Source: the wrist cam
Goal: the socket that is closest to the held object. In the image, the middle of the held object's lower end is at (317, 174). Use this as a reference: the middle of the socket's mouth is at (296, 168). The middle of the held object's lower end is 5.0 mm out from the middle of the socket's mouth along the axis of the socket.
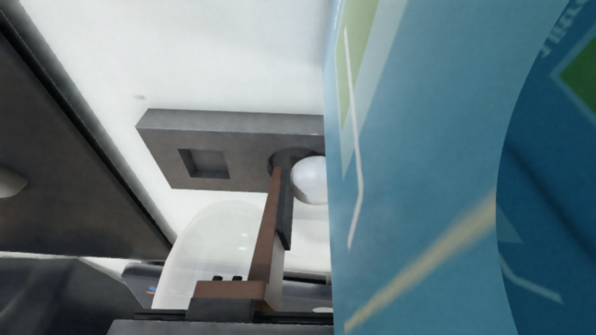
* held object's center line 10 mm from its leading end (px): (317, 188)
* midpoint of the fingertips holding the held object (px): (318, 180)
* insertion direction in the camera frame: [0.04, -0.74, 0.67]
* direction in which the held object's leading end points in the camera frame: [0.05, -0.74, 0.67]
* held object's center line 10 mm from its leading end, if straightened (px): (317, 188)
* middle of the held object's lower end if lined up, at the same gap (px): (296, 174)
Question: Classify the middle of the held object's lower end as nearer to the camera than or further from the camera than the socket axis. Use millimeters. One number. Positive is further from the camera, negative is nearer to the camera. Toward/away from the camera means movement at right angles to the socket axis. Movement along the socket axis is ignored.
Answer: -1
